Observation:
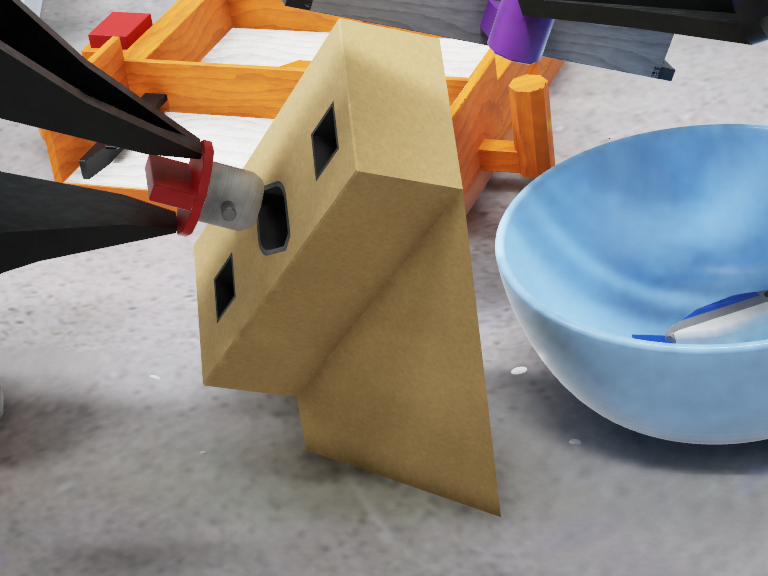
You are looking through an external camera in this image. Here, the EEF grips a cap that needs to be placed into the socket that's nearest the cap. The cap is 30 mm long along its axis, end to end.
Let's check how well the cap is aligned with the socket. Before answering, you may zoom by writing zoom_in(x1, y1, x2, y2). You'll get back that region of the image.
zoom_in(110, 100, 320, 310)
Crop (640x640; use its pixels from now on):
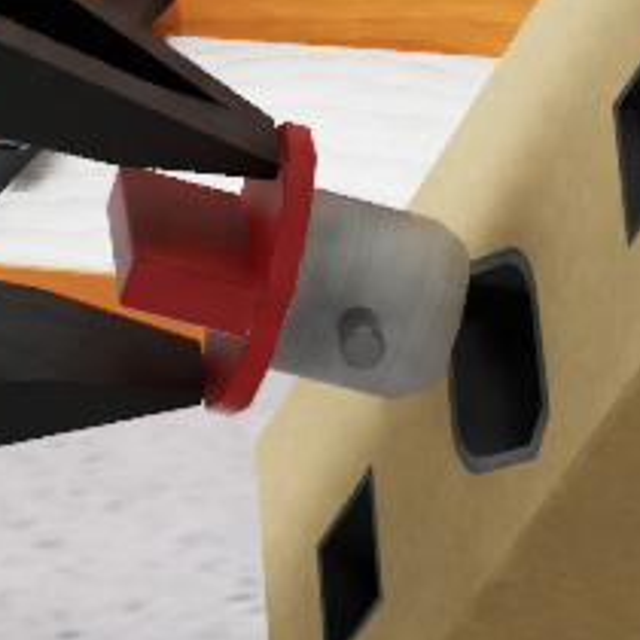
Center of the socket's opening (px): [493, 360]
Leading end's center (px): [446, 317]
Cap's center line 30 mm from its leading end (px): [123, 234]
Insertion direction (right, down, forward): [0.91, 0.13, 0.40]
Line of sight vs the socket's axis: 69.7°
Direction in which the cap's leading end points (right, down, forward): [0.93, 0.23, 0.27]
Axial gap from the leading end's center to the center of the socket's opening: 6 mm
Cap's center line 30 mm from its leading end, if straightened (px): [127, 266]
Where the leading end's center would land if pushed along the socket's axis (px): [512, 328]
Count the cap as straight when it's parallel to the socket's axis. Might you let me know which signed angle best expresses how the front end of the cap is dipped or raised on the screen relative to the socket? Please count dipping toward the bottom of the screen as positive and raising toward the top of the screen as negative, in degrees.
+5.2°
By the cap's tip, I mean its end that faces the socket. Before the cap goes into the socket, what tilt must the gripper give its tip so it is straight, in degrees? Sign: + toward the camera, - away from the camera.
-8.2°
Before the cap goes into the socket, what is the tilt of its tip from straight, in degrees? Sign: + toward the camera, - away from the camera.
+8.2°
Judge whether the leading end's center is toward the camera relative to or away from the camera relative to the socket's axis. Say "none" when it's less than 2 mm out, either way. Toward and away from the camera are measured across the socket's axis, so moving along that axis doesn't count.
Toward
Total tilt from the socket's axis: 9.7°
